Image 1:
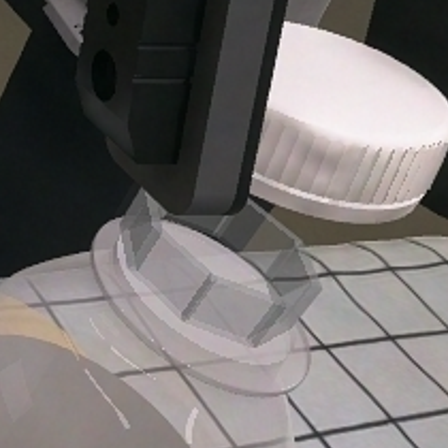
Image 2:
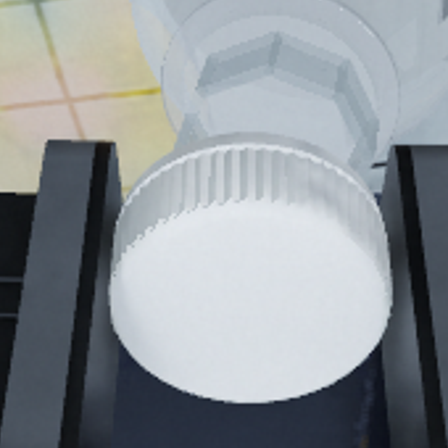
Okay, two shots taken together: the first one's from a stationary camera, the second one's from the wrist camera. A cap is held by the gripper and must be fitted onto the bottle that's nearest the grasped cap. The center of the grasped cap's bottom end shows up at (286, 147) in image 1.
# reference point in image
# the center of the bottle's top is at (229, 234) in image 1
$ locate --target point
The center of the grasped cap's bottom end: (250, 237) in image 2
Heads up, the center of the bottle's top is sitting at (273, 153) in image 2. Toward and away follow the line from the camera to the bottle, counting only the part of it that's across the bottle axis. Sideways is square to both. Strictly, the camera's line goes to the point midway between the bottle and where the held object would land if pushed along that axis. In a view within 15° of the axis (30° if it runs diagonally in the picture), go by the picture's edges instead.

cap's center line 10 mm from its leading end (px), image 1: (313, 84)
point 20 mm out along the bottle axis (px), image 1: (304, 127)
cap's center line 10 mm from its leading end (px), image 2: (250, 300)
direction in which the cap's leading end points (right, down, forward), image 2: [-0.02, -0.67, 0.74]
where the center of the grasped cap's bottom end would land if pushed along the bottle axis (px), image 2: (271, 157)
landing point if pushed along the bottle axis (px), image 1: (228, 231)
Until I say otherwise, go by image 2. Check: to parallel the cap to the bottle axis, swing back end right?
no
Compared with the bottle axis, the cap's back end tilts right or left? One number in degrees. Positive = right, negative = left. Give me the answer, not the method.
9
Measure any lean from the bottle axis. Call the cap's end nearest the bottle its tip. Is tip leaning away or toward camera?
toward
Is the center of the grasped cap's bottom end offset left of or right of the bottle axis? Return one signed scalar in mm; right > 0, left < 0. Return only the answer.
-0.1
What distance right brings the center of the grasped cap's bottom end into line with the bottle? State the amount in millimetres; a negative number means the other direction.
0.1
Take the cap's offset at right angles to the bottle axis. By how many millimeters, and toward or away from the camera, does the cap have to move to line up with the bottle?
0.7 mm toward the camera.
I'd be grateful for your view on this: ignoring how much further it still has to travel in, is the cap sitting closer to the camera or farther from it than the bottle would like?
farther
